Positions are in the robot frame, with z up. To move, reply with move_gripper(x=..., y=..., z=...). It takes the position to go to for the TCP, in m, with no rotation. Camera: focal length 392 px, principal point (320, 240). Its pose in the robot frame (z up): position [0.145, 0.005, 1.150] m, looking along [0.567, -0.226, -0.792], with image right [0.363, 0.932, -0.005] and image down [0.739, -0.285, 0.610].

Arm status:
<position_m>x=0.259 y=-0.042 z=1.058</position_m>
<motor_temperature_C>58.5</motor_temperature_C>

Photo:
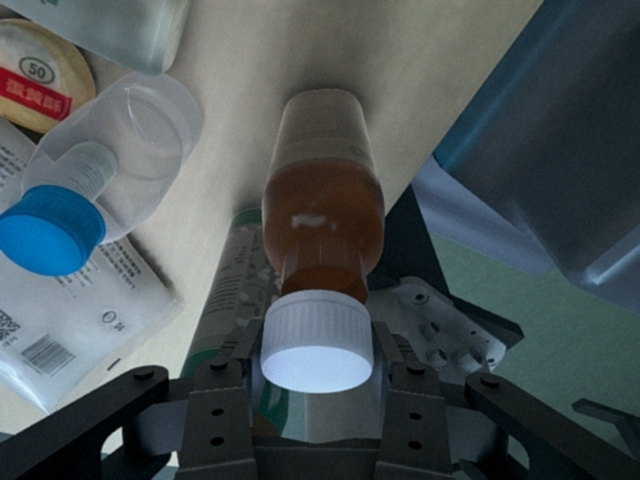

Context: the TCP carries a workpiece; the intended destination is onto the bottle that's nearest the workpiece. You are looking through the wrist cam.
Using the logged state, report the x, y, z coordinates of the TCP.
x=0.259 y=-0.042 z=1.058

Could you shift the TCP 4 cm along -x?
move_gripper(x=0.219, y=-0.042, z=1.058)
